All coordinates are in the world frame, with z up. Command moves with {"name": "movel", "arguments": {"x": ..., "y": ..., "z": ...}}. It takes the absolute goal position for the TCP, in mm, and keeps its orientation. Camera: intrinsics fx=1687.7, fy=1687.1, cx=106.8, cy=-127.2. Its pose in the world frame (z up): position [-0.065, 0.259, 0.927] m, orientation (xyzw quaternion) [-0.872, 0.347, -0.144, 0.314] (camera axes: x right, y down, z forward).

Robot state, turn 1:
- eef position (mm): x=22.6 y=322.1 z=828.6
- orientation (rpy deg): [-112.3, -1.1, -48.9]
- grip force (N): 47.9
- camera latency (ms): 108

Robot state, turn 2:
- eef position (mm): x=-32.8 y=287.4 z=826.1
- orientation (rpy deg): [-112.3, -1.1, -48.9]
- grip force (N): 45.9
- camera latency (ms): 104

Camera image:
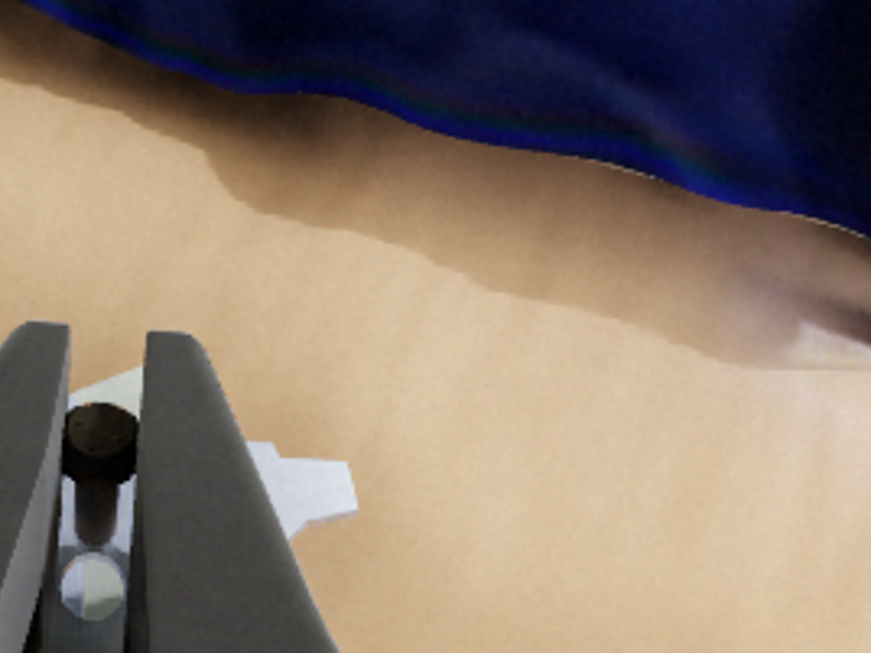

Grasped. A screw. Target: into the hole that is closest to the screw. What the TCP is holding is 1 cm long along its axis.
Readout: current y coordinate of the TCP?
287.4
